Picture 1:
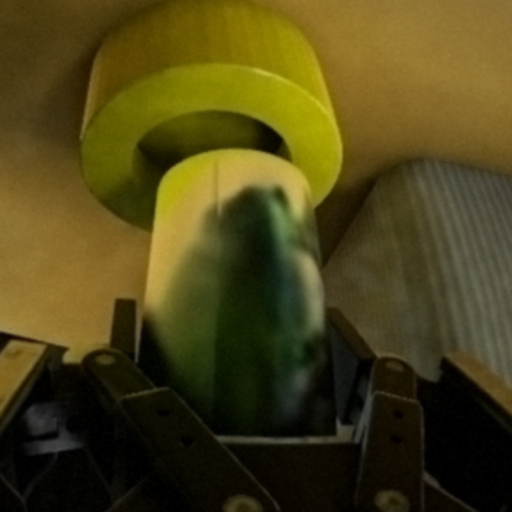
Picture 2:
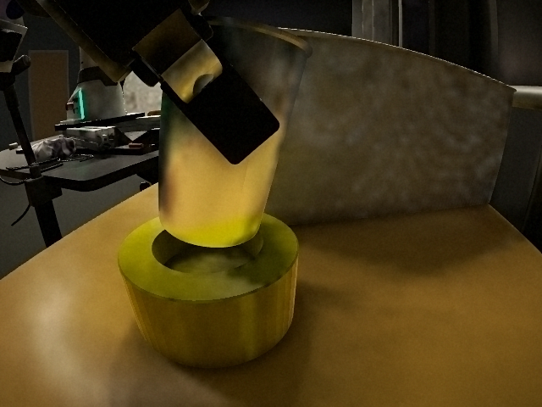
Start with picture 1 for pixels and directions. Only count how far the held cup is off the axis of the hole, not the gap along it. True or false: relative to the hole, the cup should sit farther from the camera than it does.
False
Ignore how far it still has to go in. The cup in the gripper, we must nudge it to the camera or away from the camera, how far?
To the camera, 2.7 mm.
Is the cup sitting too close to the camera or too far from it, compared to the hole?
Too far
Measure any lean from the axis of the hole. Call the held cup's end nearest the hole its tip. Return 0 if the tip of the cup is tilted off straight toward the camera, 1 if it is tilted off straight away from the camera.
0
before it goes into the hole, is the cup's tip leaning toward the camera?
yes
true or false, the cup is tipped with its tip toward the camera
true
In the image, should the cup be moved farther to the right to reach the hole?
No
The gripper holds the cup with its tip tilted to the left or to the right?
The tip is tilted to the right.
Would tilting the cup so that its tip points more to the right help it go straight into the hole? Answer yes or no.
no
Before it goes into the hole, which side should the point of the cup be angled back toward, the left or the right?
It should be angled back toward the left.
